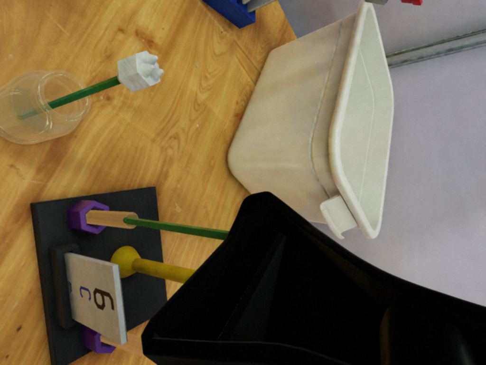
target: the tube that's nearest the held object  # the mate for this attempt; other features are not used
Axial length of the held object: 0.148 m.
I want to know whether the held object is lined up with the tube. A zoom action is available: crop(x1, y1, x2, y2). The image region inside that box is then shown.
crop(70, 180, 170, 280)
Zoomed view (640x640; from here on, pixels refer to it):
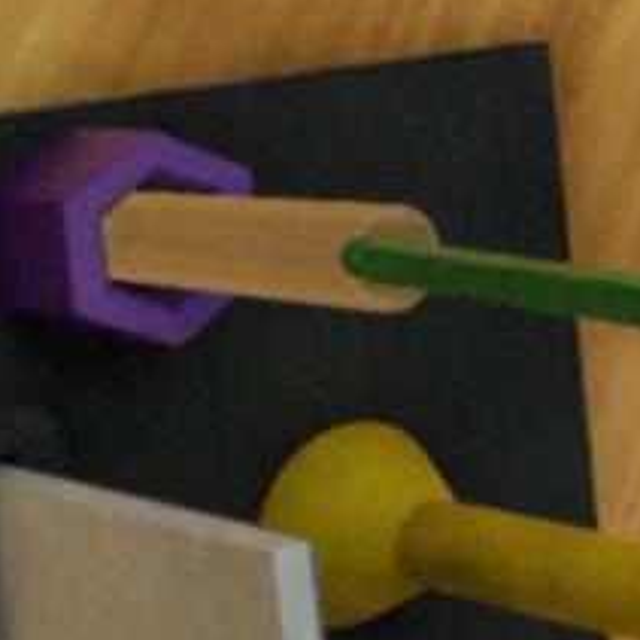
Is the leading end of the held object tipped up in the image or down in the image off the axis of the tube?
up
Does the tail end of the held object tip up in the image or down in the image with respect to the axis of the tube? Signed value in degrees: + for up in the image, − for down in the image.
-2
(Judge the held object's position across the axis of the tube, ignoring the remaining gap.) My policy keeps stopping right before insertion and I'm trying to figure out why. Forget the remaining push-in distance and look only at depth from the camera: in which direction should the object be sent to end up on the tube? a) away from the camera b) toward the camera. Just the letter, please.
a
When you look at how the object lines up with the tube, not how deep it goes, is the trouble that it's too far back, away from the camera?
No
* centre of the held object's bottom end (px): (351, 255)
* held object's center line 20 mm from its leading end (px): (448, 270)
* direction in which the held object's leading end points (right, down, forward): [-0.76, 0.00, 0.65]
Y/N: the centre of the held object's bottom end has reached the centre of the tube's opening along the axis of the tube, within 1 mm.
no
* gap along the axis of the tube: 7.0 mm
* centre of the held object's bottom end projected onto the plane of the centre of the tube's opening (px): (317, 252)
